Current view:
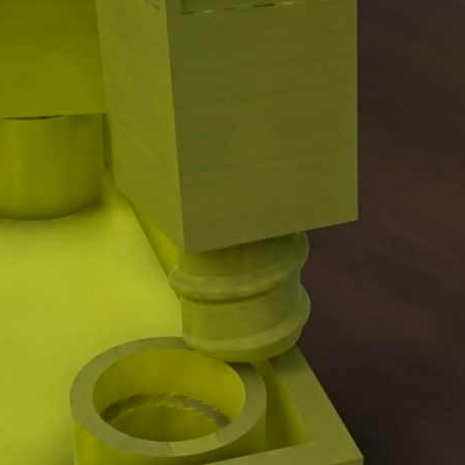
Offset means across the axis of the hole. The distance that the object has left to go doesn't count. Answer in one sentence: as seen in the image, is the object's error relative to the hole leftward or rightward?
Its error is rightward.

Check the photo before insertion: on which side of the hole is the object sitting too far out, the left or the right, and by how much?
The right, 12.0 mm

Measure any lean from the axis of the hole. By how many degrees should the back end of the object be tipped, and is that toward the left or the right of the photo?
4°, toward the right.

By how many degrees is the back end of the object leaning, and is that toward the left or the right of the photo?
4°, toward the left.

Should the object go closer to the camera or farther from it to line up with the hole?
Closer

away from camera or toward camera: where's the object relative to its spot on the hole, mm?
away from camera, 11.6 mm

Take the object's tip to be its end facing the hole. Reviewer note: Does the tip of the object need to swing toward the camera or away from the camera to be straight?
The tip needs to swing 8° away from the camera.

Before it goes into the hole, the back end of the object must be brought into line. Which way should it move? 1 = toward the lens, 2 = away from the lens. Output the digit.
1

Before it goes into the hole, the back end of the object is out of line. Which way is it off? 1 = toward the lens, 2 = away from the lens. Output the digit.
2
